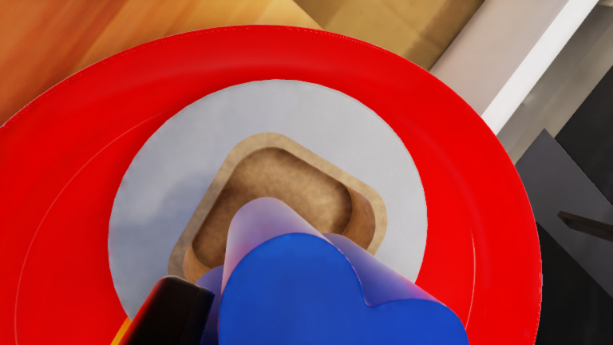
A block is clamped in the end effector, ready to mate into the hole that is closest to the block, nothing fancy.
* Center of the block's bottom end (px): [279, 285]
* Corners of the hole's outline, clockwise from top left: [254, 131], [389, 210], [311, 342], [167, 283]
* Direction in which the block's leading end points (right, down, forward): [-0.21, -0.03, 0.98]
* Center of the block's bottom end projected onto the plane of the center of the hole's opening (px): [277, 279]
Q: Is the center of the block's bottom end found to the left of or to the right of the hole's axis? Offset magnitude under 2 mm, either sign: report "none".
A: Left
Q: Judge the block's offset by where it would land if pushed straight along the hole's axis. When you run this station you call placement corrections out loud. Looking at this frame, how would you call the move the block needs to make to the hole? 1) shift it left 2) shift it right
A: 2
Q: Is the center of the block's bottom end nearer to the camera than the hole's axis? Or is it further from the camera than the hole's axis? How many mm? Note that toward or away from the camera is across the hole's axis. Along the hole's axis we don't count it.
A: Further, 8 mm
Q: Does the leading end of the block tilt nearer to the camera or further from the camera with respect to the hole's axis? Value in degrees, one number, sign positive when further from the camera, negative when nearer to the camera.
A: 7.0
